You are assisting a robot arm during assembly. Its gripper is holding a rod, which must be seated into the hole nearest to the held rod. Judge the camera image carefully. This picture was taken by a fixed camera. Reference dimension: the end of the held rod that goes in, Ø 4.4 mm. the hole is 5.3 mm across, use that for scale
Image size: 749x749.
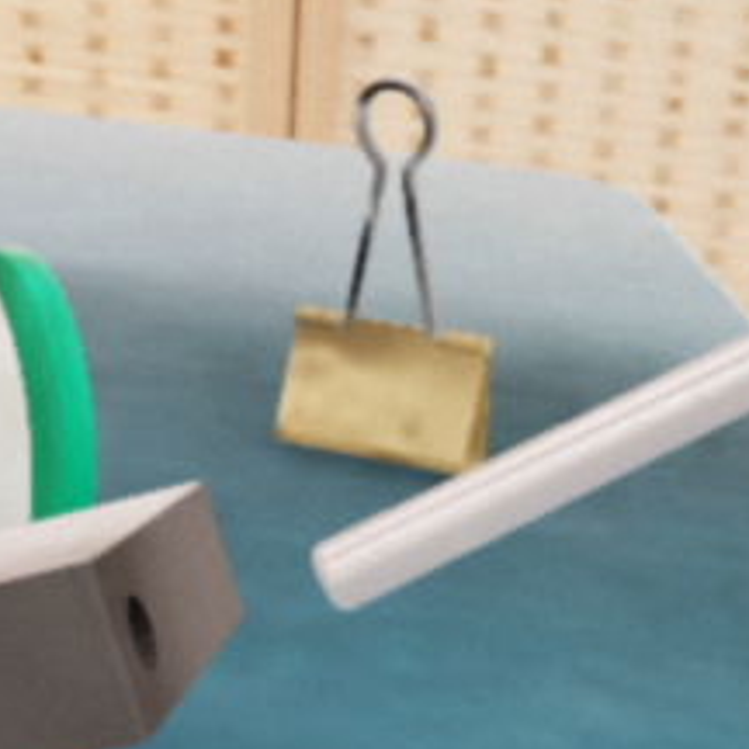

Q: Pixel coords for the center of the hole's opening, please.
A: x=142, y=634

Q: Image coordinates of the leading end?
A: x=324, y=582

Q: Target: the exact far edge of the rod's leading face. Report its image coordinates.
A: x=329, y=581

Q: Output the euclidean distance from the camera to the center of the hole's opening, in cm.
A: 11.2 cm

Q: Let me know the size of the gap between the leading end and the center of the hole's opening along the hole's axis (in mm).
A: 13.7

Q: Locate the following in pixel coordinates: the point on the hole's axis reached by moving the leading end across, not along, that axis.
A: x=342, y=584

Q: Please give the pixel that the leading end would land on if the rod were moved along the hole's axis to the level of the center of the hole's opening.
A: x=111, y=634

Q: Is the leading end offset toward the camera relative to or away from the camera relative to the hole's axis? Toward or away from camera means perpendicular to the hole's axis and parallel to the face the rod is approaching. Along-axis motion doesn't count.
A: toward

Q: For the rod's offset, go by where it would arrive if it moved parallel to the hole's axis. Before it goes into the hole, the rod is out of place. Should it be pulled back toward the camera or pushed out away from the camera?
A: Pushed out

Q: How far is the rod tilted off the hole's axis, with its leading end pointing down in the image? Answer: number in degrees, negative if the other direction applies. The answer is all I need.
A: 12

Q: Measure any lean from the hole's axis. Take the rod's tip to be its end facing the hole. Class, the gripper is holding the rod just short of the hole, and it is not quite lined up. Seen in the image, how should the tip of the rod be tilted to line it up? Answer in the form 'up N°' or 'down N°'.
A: up 12°
